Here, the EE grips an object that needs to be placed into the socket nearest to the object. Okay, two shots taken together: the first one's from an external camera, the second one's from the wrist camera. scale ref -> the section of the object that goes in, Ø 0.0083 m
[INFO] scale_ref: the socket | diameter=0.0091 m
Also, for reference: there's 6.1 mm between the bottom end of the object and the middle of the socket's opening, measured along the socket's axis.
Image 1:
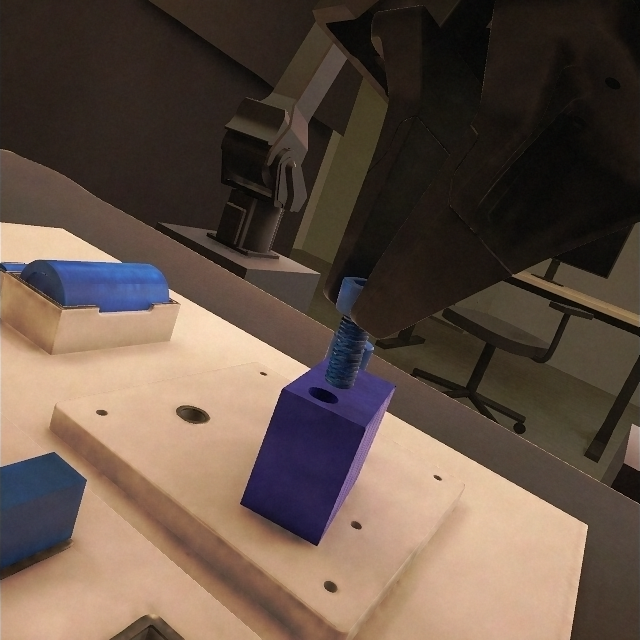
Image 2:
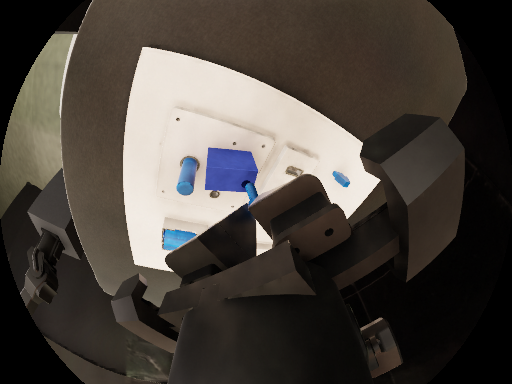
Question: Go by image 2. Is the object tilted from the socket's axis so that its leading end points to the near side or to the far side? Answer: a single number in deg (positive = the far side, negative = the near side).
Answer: -6

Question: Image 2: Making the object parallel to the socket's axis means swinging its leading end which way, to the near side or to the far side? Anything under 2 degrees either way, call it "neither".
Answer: Far side

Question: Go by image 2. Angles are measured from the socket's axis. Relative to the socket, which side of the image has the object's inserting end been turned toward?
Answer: Left

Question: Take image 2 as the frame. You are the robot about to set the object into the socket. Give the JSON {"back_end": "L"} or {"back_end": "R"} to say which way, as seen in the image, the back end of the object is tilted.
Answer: {"back_end": "R"}

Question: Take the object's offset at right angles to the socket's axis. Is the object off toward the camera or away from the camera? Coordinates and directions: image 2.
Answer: toward the camera

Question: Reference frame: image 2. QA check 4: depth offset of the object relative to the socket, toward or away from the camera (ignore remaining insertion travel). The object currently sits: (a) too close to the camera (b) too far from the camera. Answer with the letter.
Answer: a

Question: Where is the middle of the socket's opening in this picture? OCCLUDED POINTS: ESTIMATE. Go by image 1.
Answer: (323,395)

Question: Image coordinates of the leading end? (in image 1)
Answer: (338,381)

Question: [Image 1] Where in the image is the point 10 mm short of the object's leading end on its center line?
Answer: (348,348)

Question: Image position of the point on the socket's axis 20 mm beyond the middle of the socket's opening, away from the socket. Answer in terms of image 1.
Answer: (348,330)

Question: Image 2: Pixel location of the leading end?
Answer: (249,185)

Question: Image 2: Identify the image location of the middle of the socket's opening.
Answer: (246,184)

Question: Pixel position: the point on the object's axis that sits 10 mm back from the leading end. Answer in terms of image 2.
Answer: (252,193)

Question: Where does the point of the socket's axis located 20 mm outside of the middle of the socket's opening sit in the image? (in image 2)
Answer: (249,199)

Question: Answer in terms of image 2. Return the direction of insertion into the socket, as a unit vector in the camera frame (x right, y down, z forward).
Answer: [-0.19, -0.64, 0.75]

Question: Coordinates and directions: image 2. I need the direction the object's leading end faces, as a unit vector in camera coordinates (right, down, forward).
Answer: [-0.26, -0.69, 0.68]

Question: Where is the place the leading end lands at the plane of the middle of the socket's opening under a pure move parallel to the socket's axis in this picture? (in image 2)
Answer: (248,181)

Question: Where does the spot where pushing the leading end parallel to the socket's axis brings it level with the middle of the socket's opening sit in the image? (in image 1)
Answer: (331,401)
